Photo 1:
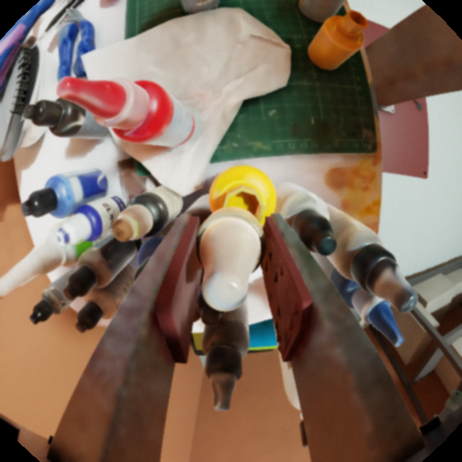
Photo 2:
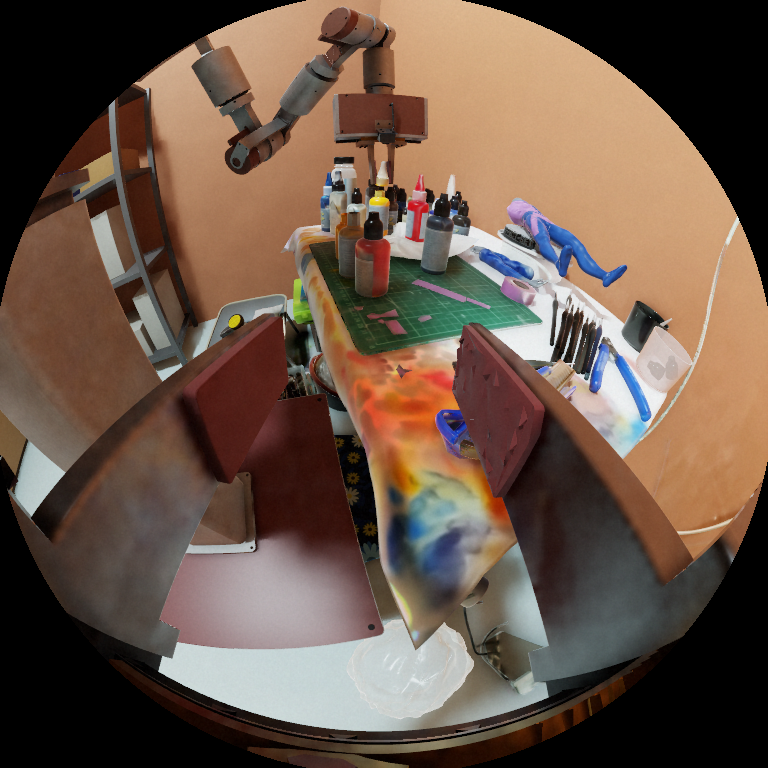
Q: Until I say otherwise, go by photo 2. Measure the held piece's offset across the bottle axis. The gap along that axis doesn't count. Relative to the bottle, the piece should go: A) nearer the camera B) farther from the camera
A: A

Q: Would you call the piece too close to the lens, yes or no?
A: No

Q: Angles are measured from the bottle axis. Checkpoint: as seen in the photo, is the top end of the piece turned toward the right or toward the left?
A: right

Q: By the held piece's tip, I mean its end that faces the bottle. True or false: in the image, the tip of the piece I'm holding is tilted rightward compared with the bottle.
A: False

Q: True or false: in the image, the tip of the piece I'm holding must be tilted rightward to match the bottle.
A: True

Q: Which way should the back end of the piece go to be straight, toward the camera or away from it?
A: Away from the camera, by 9°.

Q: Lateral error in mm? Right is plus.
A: 2 mm
